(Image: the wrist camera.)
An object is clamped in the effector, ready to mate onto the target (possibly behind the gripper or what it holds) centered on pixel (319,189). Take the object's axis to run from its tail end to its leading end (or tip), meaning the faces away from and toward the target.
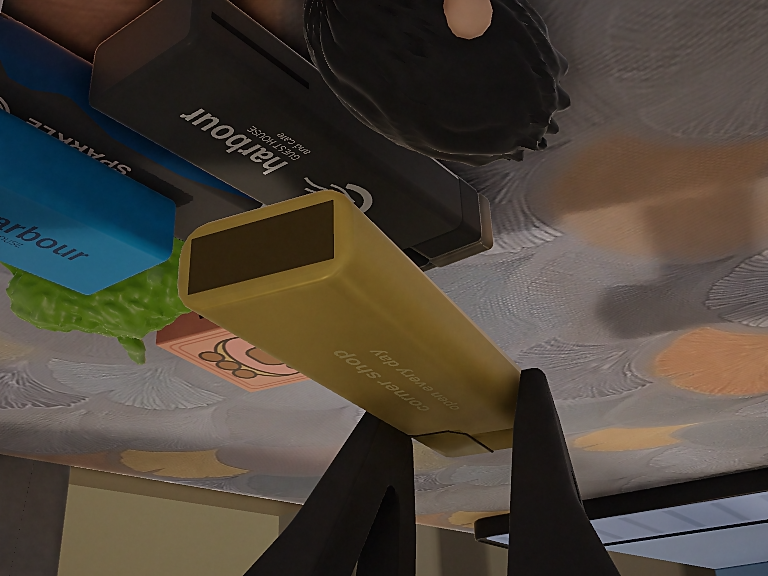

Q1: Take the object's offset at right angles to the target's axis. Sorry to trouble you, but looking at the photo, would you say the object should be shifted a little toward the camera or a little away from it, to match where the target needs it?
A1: away
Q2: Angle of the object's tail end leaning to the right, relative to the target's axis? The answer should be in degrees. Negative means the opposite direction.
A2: 0
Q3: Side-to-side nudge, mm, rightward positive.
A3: -12.8 mm
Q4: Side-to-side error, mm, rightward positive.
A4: 12.8 mm
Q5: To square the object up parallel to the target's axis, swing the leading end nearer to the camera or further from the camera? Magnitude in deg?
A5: 1 deg further
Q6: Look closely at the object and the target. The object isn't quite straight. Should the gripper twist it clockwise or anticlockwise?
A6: anticlockwise
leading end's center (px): x=401, y=320
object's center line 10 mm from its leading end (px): x=404, y=382
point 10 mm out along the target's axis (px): x=319, y=239
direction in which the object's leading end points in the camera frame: [-0.03, -0.90, 0.42]
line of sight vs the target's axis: 57 deg
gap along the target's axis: 28.0 mm
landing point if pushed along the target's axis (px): x=394, y=168
